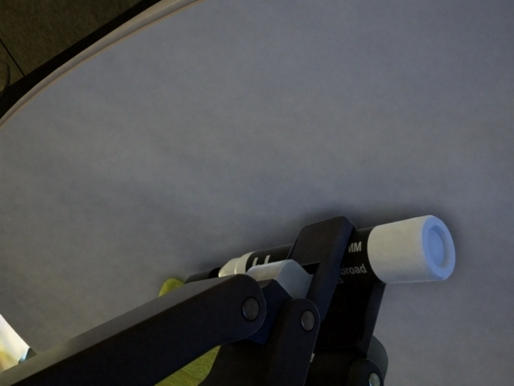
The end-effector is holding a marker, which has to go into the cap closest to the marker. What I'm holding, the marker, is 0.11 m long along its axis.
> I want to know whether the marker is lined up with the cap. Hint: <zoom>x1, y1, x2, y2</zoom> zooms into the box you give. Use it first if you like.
<zoom>180, 220, 280, 320</zoom>
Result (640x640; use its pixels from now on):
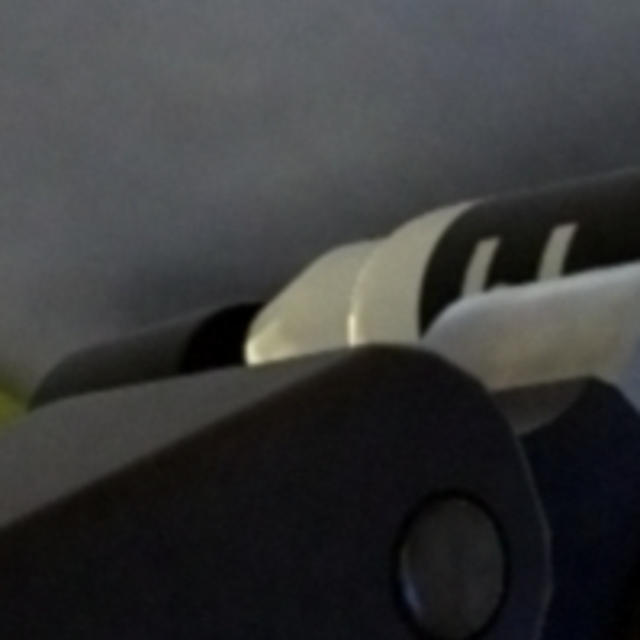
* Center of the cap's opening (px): (260, 398)
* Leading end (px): (291, 352)
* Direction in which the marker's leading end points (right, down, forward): [-0.61, 0.23, 0.76]
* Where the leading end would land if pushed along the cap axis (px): (275, 358)
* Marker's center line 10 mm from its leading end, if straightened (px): (362, 324)
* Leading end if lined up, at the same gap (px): (276, 392)

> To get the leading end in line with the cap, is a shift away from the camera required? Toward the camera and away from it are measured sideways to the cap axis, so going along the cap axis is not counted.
No

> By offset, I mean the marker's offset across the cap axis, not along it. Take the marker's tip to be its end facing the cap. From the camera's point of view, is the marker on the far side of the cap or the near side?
The far side

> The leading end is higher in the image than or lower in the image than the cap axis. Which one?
Higher

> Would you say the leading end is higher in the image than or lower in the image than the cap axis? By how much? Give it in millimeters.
Higher, 2.4 mm

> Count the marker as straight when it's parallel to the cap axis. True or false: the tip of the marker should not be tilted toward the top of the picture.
True

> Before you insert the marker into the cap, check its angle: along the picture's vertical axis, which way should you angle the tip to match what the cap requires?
Down
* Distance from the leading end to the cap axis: 3.5 mm
